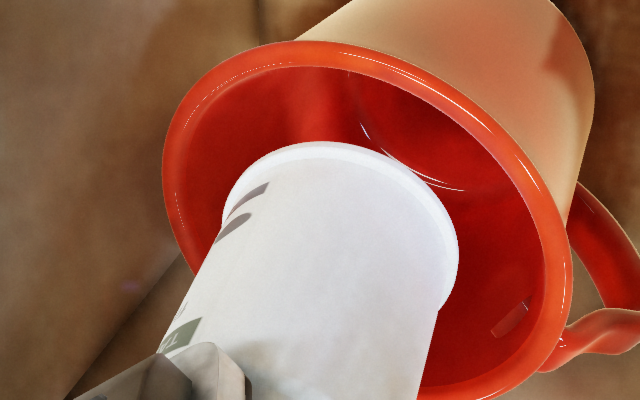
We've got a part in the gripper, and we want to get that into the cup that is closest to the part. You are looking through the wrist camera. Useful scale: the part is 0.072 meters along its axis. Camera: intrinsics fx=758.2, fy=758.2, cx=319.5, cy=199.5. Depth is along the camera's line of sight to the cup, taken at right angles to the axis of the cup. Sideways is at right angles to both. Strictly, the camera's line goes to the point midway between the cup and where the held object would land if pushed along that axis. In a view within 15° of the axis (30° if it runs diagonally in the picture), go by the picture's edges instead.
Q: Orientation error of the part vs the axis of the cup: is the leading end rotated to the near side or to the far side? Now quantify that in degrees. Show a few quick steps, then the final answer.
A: If it were straight, the part would be seen about 45° from end-on
It's seen about 39° from end-on
Its tail end leans 45 - 39 = 6° to the near side, so its leading end points to the far side
Answer: 6° to the far side

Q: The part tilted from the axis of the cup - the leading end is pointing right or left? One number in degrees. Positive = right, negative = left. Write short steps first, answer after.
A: Leading end at (339, 241)
30 mm back along its center line: (297, 351)
If it were straight, that would be at (263, 346)
The difference has a component of 30.1 px right
At about 6.18 px/mm, that's 30.1 / 6.18 = 4.9 mm
Its tail end leans asin(4.9 / 30) = 9° that way, so its leading end points left
Answer: -9

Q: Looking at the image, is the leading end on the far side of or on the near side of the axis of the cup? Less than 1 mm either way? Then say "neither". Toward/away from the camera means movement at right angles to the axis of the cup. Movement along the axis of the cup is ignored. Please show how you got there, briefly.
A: Leading end at (339, 241), cup at (342, 252)
Gap along the axis ≈ 5.9 mm
Pushed straight in, it lands at (352, 224)
Its miss has a component of 28.5 px to the near side
Scale that way ≈ 3.54 px/mm
Offset = 28.5 / 3.54 = 8.1 mm
Answer: near side

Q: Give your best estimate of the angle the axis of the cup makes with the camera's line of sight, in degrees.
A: 46
